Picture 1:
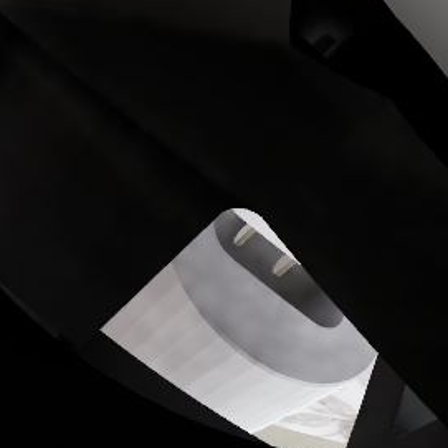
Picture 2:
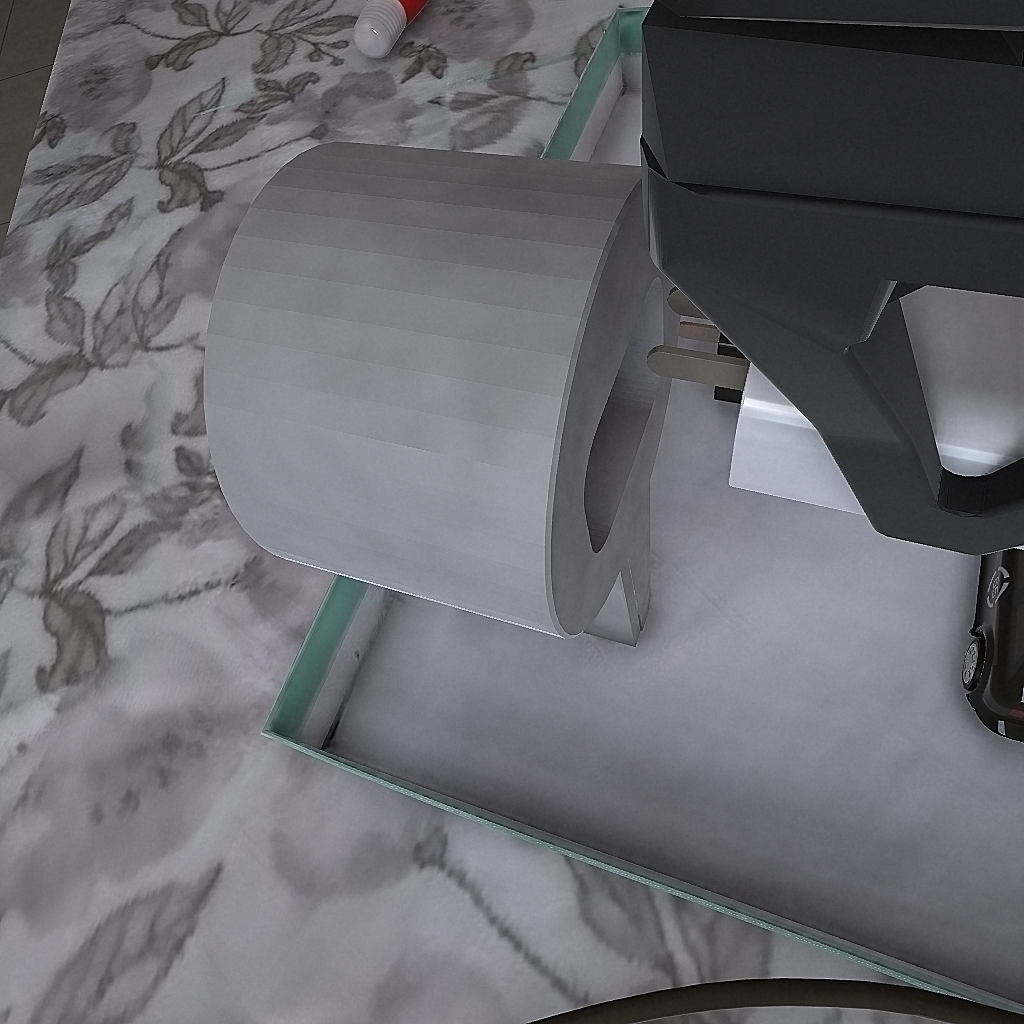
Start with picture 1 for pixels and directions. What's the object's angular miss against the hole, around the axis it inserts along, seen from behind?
2 degrees counterclockwise
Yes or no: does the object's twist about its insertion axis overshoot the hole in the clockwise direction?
No
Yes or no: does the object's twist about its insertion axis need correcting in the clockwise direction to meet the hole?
Yes
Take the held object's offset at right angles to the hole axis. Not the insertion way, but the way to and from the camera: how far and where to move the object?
15 mm farther from the camera
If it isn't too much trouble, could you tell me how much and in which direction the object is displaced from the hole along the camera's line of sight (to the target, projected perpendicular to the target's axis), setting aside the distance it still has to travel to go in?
15 mm toward the camera
